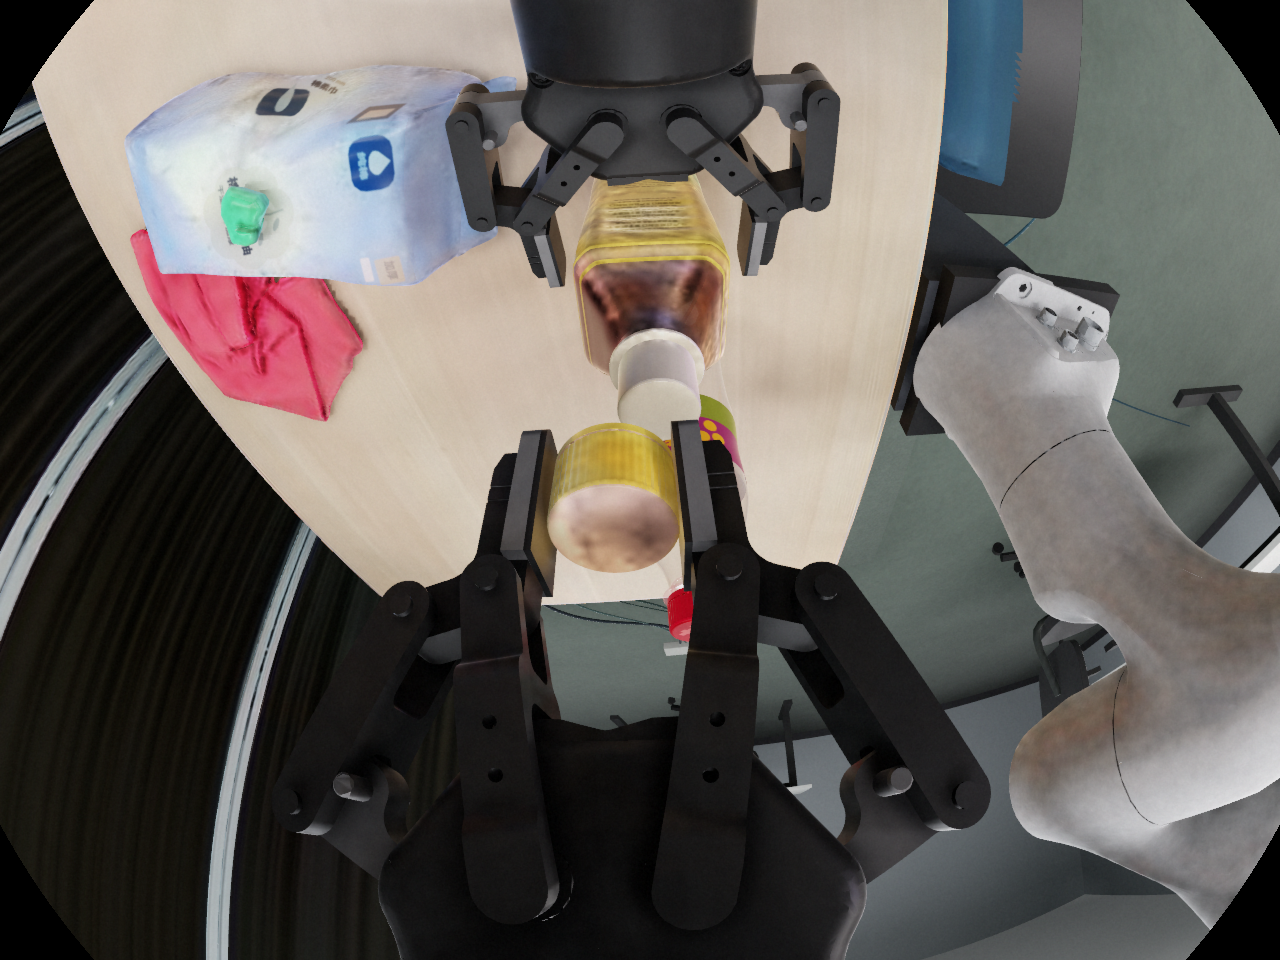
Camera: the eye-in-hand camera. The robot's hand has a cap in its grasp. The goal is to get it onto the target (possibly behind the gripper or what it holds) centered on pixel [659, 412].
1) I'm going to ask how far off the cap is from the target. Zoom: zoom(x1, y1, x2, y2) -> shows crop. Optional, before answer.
zoom(490, 320, 750, 580)
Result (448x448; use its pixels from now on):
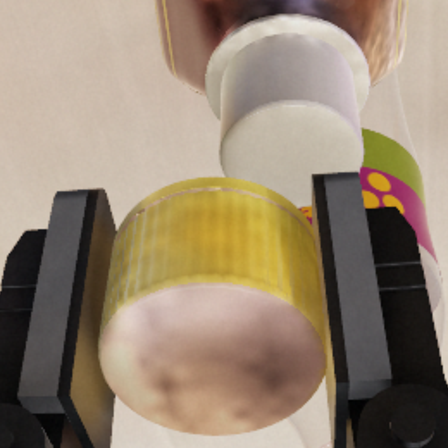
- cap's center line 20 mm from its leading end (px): (213, 356)
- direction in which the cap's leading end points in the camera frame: [-0.01, -0.66, 0.75]
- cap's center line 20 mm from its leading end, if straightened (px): (213, 370)

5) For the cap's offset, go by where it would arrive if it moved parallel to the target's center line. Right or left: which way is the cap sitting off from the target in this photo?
left

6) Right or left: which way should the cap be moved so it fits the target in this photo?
right
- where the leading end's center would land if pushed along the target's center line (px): (219, 152)
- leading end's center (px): (216, 261)
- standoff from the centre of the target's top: 25.2 mm

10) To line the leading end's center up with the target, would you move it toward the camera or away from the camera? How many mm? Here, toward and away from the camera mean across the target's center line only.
away, 2.1 mm

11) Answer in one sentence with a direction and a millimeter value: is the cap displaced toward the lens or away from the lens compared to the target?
It is displaced 2.1 mm toward the lens.
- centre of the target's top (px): (292, 160)

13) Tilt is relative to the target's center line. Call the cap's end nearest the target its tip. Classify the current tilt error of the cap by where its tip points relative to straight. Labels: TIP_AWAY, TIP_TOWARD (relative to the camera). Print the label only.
TIP_AWAY
